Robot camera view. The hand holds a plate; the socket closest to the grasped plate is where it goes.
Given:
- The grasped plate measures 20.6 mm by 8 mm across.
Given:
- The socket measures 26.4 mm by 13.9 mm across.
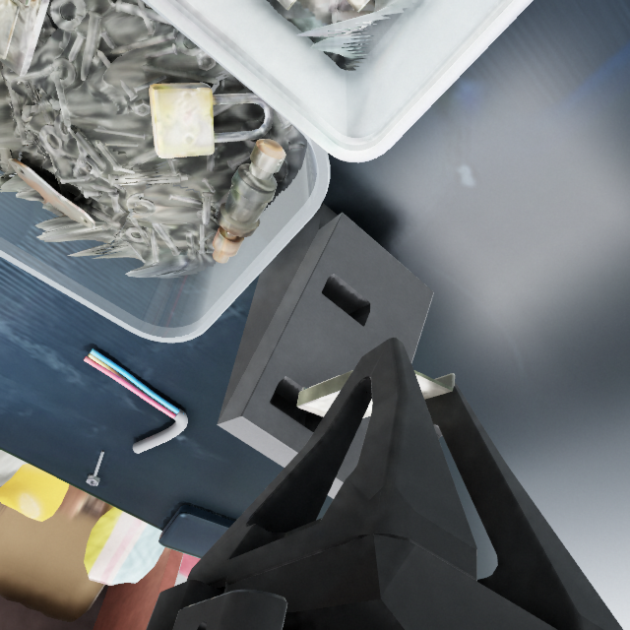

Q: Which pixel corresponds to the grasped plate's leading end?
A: (321, 405)

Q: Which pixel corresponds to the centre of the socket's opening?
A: (301, 405)

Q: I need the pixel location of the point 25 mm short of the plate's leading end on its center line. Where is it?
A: (364, 390)

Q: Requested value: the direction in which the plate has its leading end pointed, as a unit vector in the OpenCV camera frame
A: [-0.56, 0.33, 0.76]

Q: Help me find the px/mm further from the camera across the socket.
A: 2.1

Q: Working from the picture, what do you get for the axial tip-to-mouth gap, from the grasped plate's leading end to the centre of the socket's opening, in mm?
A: 21

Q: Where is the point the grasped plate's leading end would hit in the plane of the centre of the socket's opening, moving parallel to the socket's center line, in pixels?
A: (291, 414)

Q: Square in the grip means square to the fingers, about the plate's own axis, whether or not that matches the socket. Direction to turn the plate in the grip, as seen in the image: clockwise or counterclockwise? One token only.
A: clockwise

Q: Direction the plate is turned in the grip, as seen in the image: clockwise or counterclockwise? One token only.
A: counterclockwise

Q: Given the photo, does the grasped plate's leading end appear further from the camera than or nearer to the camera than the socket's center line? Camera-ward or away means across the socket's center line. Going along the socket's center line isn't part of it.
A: nearer

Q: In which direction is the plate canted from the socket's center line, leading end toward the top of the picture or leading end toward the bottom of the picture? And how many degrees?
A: 1° down

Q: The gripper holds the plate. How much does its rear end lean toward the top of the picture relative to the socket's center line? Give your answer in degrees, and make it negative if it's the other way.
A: 1

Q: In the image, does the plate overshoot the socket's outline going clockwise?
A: No.

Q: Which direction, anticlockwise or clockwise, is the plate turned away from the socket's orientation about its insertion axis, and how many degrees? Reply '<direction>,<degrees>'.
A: anticlockwise,13

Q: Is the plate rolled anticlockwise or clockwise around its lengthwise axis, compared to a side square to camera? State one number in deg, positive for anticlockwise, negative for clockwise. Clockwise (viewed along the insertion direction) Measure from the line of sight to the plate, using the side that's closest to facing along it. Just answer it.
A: -34
